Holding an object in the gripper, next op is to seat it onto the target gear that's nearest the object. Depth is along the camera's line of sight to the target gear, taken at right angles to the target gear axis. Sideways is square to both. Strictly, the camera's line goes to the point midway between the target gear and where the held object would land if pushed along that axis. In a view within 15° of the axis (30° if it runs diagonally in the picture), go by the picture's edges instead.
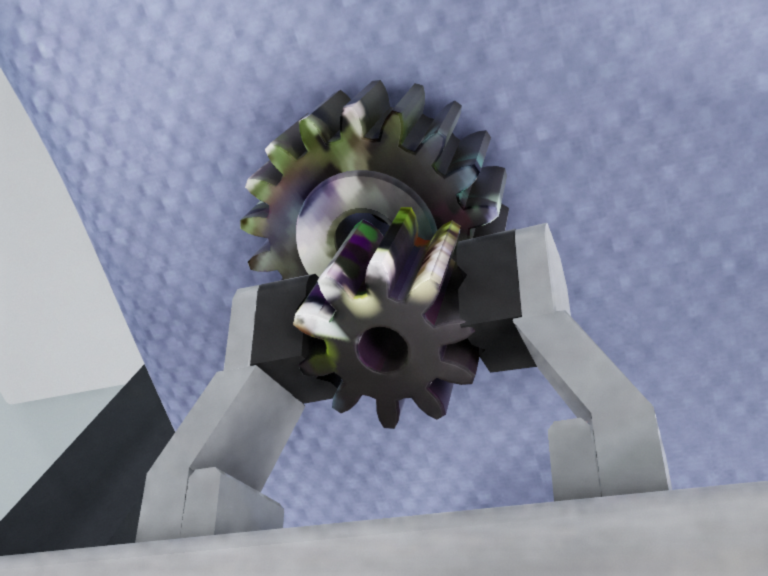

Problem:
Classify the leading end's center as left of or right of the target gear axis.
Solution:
Right
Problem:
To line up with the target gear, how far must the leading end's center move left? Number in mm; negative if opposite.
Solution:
11.0
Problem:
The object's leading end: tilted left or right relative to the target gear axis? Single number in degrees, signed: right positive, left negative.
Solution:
0.6
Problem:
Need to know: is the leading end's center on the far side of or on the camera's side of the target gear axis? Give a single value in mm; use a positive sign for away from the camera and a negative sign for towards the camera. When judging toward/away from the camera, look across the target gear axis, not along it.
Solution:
1.7
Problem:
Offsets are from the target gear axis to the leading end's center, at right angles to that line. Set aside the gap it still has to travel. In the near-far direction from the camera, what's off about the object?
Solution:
It's too far from the camera.
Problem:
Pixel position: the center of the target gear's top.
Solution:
[364, 244]
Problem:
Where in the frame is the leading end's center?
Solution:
[411, 283]
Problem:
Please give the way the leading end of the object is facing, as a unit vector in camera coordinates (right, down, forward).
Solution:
[0.21, -0.42, 0.88]
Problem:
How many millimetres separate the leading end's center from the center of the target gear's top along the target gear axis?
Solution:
2.5 mm
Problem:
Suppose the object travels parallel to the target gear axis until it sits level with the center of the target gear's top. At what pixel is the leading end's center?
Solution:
[413, 277]
